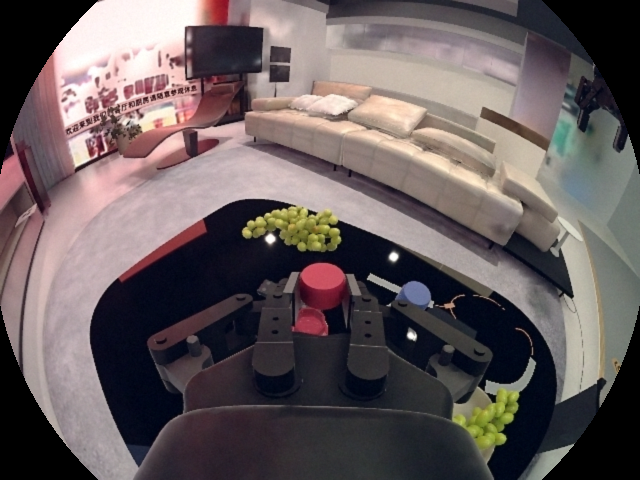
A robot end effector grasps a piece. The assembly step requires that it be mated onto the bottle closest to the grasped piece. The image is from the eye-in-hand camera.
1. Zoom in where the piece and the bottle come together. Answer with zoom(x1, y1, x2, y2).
zoom(280, 240, 390, 350)
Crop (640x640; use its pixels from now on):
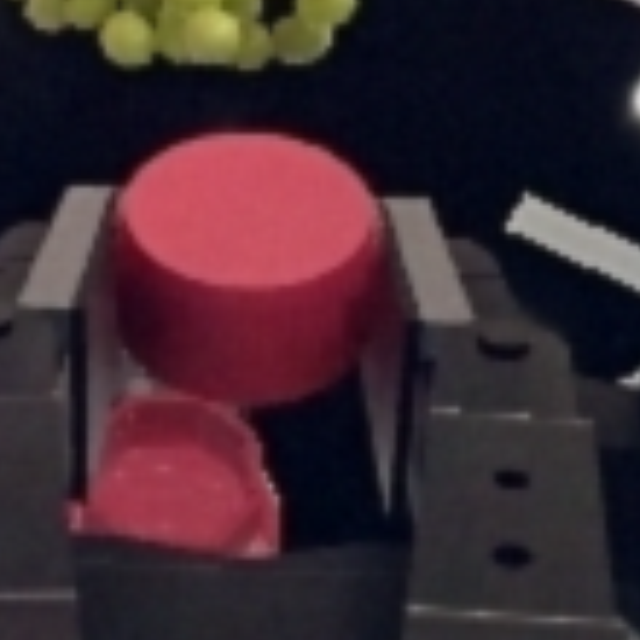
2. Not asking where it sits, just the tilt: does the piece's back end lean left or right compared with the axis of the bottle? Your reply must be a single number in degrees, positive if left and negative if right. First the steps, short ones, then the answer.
Lower end at (244,311)
10 mm back along its center line: (246,246)
If it were straight, that would be at (251,259)
The difference has a component of 6.2 px left
At about 8.97 px/mm, that's 6.2 / 8.97 = 0.7 mm
Its back end leans asin(0.7 / 10) = 4° that way, so its lower end points right
So: +4
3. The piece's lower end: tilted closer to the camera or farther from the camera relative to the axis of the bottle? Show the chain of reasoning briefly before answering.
If it were straight, the piece would be seen about 35° from end-on
It's seen about 47° from end-on
Its back end leans 47 - 35 = 12° farther from the camera, so its lower end points closer to the camera
So: closer
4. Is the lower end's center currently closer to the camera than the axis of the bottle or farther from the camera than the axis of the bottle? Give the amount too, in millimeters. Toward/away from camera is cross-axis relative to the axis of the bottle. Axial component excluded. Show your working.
Lower end at (244,311), bottle at (172,468)
Gap along the axis ≈ 26.5 mm
Pushed straight on, it lands at (227,424)
Its miss has a component of 50.9 px farther from the camera
Scale that way ≈ 6.54 px/mm
Offset = 50.9 / 6.54 = 7.8 mm
So: 7.8 mm farther
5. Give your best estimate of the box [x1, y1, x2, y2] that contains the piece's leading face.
[115, 228, 374, 406]
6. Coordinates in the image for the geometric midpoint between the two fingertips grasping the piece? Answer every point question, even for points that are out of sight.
(244,289)
